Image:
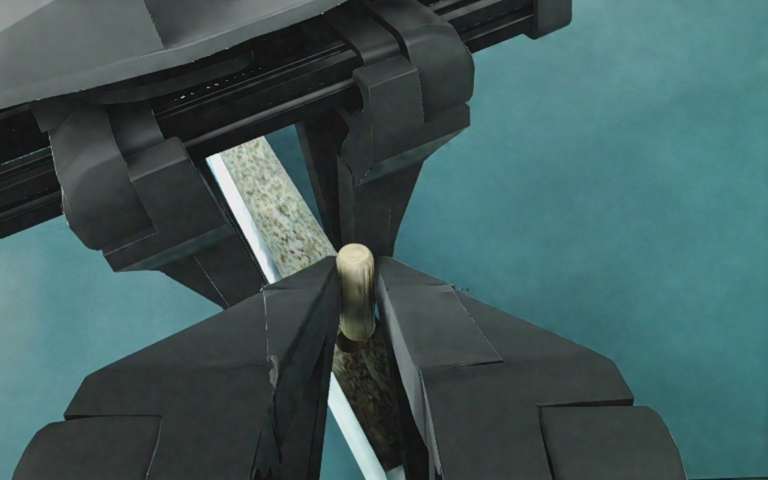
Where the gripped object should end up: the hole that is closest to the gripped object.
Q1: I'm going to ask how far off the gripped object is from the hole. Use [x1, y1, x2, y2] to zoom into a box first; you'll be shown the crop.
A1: [230, 200, 410, 380]
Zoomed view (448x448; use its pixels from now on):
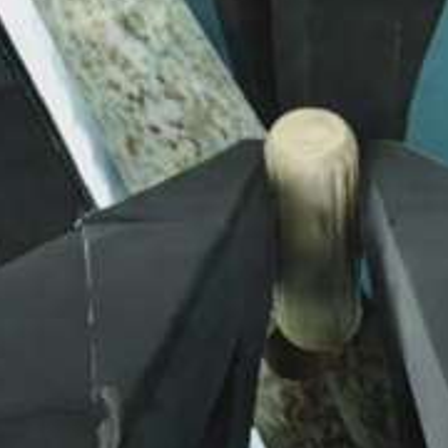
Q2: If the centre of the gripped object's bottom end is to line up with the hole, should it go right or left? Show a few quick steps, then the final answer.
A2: Lower end at (319, 328), hole at (304, 344)
Gap along the axis ≈ 1.4 mm
Pushed straight in, it lands at (321, 338)
Its miss has a component of 18.3 px right
Scale that way ≈ 10.64 px/mm
Offset = 18.3 / 10.64 = 1.7 mm
Final answer: Left
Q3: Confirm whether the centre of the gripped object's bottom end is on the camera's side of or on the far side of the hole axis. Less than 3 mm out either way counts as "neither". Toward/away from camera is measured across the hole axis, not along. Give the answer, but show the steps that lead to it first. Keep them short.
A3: Lower end at (319, 328), hole at (304, 344)
Gap along the axis ≈ 1.4 mm
Pushed straight in, it lands at (321, 338)
Its miss has a component of 1.0 px away from the camera
Scale that way ≈ 8.22 px/mm
Offset = 1.0 / 8.22 = 0.1 mm
Final answer: neither
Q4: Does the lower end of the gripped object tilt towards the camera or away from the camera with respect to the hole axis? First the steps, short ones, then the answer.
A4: If it were straight, the gripped object would be seen about 40° from end-on
It's seen about 43° from end-on
Its top leans 43 - 40 = 3° away from the camera, so its lower end points towards the camera
Final answer: Towards
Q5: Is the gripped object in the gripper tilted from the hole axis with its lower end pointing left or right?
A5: Left
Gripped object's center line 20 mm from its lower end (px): (312, 170)
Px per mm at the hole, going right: 10.7
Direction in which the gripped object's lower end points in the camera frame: [0.01, 0.77, 0.64]
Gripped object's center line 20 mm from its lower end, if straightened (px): (280, 183)
